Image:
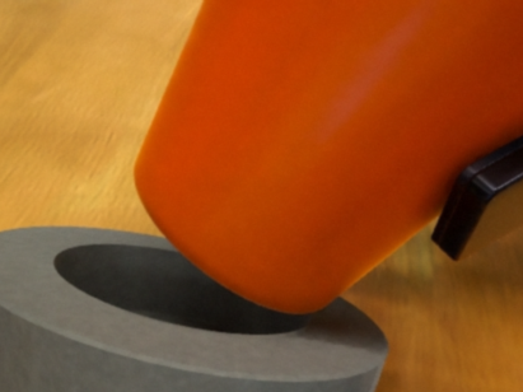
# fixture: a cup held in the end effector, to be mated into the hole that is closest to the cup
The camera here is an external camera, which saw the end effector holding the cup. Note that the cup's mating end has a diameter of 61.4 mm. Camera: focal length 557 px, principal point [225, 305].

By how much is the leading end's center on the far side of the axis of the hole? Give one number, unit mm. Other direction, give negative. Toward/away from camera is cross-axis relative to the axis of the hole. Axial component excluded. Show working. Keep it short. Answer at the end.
Leading end at [229, 237], hole at [186, 282]
Gap along the axis ≈ 14.4 mm
Pushed straight in, it lands at [216, 292]
Its miss has a component of 2.9 px to the near side
Scale that way ≈ 1.05 px/mm
Offset = 2.9 / 1.05 = 2.8 mm
Answer: -2.8

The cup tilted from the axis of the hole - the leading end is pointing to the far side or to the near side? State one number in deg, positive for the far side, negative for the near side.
14
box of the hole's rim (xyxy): [54, 244, 311, 334]
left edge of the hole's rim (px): [59, 252]
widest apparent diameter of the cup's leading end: 224 px
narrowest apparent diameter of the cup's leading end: 83 px
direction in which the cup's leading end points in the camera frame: [-0.56, 0.69, 0.45]
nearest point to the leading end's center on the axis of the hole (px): [198, 227]
